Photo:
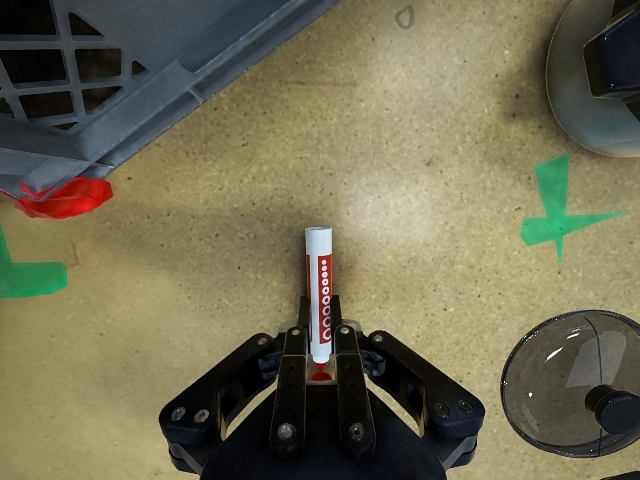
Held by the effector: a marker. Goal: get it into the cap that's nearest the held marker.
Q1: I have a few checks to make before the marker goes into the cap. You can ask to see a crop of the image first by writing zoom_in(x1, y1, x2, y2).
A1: zoom_in(290, 310, 390, 410)
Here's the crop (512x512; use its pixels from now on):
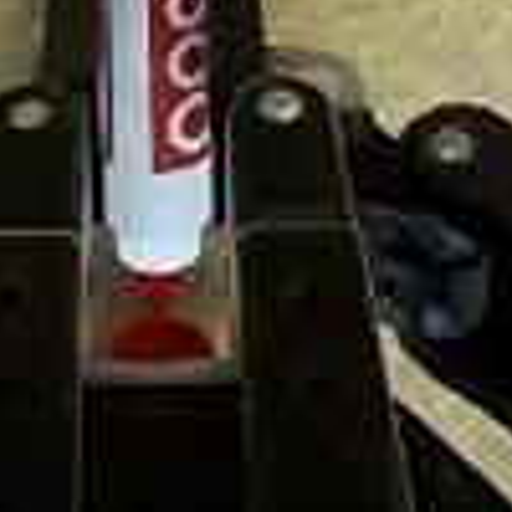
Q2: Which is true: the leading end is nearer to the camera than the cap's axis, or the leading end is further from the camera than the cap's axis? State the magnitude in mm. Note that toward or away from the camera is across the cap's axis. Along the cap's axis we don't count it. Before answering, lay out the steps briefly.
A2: Leading end at [159, 308], cap at [160, 353]
Gap along the axis ≈ 6.1 mm
Pushed straight in, it lands at [160, 346]
Its miss has a component of 7.4 px further from the camera
Scale that way ≈ 4.62 px/mm
Offset = 7.4 / 4.62 = 1.6 mm
Answer: 1.6 mm further
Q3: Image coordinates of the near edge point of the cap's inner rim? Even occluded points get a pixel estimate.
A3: [161, 385]
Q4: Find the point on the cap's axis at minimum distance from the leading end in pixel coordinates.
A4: [159, 315]
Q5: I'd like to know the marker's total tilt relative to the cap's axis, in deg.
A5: 1
